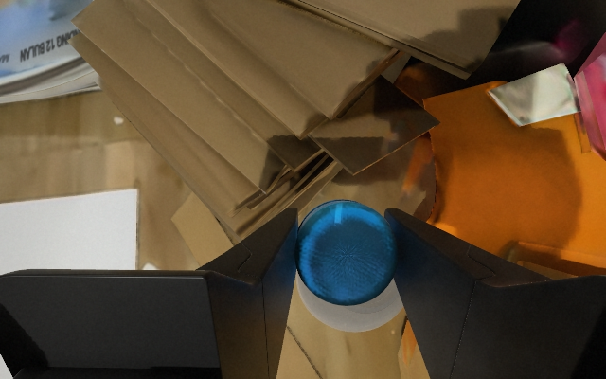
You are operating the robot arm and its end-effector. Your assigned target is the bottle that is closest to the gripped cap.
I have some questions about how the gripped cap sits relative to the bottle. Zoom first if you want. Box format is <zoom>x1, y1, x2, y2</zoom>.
<zoom>220, 150, 410, 340</zoom>
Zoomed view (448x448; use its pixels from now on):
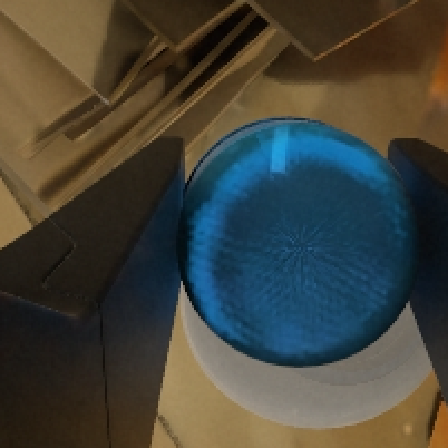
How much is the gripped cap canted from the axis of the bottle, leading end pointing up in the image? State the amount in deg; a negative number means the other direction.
+12
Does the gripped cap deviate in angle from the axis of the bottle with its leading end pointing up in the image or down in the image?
up
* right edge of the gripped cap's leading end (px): (395,225)
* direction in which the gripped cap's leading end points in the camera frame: [0.01, 0.02, 1.00]
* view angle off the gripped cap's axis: 12 deg
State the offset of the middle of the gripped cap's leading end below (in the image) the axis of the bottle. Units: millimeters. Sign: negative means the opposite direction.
-9.3
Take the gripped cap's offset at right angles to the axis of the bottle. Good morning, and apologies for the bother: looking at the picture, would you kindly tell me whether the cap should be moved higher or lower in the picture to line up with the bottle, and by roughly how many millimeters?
Lower, by 9.3 mm
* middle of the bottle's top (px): (347,287)
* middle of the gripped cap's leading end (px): (286,225)
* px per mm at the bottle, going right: 6.1
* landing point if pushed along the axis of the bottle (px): (277,229)
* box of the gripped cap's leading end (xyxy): [178, 117, 394, 333]
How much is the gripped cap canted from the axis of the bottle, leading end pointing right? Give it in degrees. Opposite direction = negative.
-1
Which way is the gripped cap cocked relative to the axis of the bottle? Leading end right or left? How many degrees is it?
left, 1 deg
